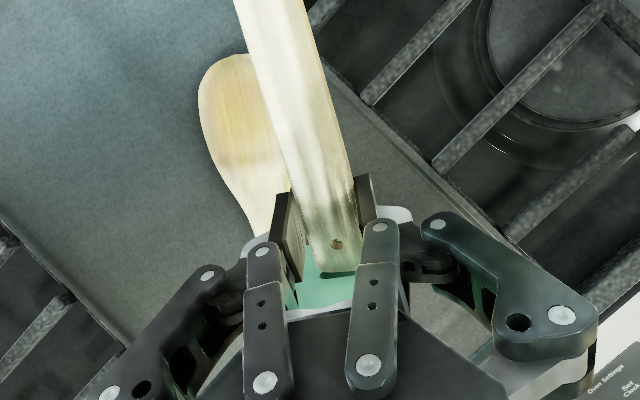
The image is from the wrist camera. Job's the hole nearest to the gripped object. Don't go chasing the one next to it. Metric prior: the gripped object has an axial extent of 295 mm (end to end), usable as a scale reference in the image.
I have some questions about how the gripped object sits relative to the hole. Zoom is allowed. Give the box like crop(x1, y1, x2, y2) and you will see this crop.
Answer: crop(200, 80, 470, 350)
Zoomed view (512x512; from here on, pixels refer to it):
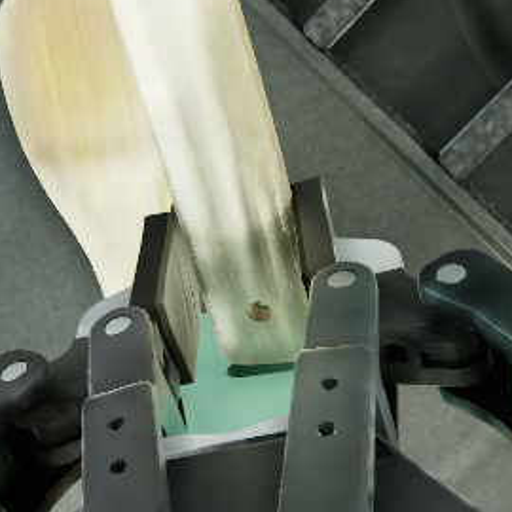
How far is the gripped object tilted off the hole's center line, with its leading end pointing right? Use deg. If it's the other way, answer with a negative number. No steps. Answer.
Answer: -0.8
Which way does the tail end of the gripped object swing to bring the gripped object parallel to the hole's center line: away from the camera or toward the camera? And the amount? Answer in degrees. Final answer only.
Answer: away, 13.8 deg
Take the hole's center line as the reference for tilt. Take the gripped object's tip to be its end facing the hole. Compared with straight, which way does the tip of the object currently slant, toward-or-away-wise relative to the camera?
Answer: Away from the camera
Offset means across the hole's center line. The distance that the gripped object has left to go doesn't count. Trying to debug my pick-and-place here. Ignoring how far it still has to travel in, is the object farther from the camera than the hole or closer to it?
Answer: Farther
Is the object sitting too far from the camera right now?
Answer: Yes
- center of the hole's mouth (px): [278, 363]
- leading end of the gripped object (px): [274, 355]
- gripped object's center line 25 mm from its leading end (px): [252, 284]
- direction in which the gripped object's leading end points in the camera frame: [0.24, 0.76, 0.61]
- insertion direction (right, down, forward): [0.29, 0.87, 0.40]
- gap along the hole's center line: 0.18 cm
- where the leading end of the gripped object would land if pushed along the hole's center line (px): [276, 360]
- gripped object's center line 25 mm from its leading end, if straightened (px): [246, 271]
